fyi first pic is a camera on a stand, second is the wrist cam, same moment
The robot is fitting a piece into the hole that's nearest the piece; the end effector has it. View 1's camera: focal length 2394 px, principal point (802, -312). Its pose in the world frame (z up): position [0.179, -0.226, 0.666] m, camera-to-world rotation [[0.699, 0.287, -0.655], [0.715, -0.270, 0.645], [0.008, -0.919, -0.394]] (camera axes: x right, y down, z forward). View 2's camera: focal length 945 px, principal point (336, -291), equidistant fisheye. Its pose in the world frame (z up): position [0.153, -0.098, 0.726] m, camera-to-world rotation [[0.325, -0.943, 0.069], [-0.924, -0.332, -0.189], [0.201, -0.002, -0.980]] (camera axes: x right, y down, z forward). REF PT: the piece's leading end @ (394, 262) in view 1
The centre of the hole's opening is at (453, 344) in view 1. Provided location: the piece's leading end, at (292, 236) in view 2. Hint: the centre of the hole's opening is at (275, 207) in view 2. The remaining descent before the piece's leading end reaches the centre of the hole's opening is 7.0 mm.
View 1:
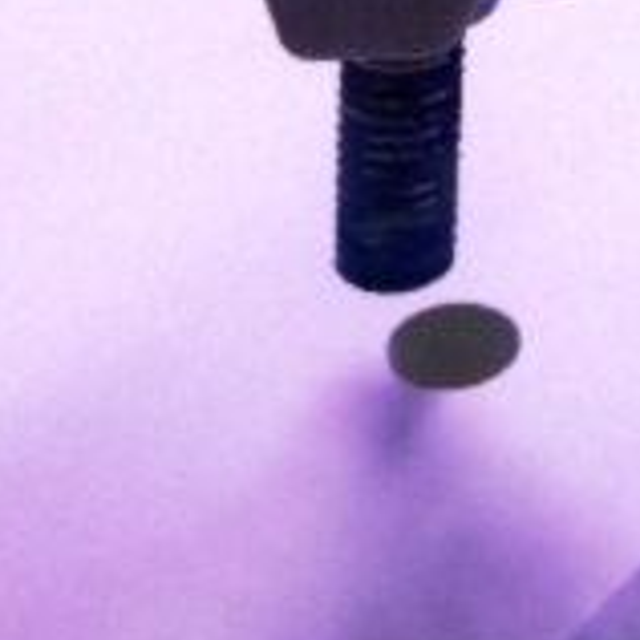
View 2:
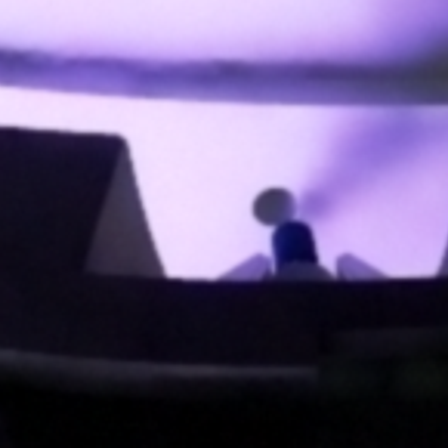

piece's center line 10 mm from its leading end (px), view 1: (399, 131)
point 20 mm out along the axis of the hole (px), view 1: (438, 91)
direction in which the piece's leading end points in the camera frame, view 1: [-0.09, 0.93, 0.34]
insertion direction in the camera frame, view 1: [-0.01, 0.92, 0.39]
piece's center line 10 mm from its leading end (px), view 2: (296, 262)
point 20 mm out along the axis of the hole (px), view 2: (292, 260)
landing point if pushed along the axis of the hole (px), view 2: (286, 218)
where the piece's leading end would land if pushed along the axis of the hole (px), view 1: (401, 349)
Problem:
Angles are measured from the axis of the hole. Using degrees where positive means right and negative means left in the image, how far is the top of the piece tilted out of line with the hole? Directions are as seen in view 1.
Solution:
5.0°
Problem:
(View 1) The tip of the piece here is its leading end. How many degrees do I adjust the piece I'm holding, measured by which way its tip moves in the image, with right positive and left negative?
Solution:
5.0°
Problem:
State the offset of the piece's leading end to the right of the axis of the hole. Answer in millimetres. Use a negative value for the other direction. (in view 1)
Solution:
-3.5
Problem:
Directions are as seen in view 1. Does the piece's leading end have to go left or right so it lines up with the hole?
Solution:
right
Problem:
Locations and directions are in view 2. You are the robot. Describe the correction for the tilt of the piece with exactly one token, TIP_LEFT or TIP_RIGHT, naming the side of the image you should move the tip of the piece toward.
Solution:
TIP_LEFT
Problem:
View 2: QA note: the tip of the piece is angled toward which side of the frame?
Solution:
Right
